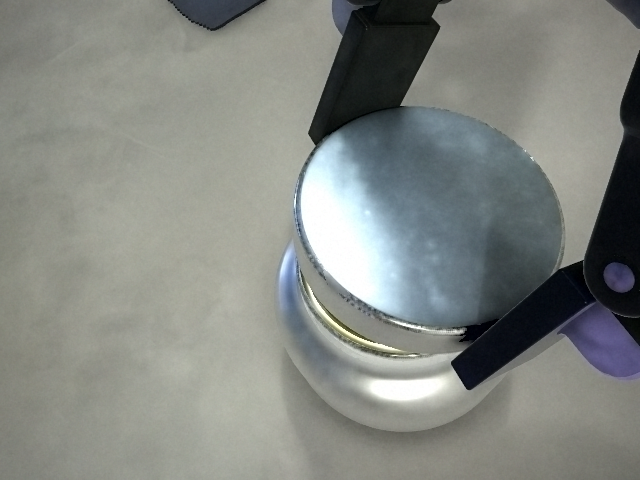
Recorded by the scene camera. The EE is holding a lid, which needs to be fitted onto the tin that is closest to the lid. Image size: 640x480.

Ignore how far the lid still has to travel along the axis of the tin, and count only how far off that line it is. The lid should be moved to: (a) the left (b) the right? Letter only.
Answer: a
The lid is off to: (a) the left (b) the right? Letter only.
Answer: b
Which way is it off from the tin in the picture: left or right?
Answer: Right
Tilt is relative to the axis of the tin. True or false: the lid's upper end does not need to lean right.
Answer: true
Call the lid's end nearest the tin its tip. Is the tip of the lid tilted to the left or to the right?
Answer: The tip is tilted to the left.
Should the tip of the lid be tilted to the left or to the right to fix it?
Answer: The tip should be tilted to the right.
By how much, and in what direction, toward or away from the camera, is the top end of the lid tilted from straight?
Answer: 4° away from the camera
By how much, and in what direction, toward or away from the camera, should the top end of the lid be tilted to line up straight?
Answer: 4° toward the camera
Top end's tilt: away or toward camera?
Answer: away
